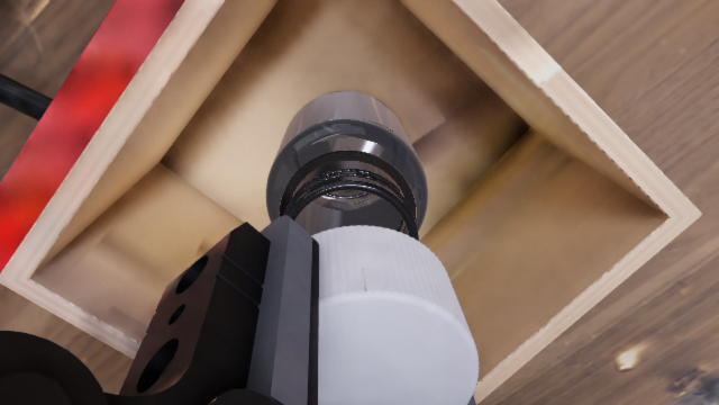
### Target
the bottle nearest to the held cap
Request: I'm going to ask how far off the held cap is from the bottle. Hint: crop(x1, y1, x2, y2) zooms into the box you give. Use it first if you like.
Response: crop(150, 35, 520, 405)
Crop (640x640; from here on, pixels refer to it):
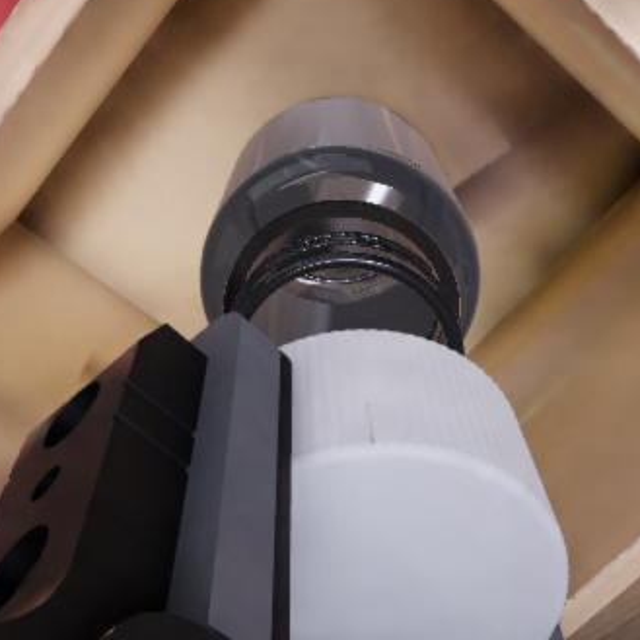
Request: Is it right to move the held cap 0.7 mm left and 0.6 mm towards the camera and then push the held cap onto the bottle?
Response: Not yet. Tilt the held cap's back end 3° left and 6° towards the camera, pivoting on its leading end. Then make that move, and slide it straight on.
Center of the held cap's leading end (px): [355, 472]
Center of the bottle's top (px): [344, 369]
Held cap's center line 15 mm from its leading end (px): [368, 579]
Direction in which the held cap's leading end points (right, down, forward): [-0.09, -0.47, 0.88]
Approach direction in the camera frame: [-0.04, -0.38, 0.92]
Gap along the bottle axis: 22.9 mm
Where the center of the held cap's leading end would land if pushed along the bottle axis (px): [350, 373]
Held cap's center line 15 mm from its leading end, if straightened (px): [360, 566]
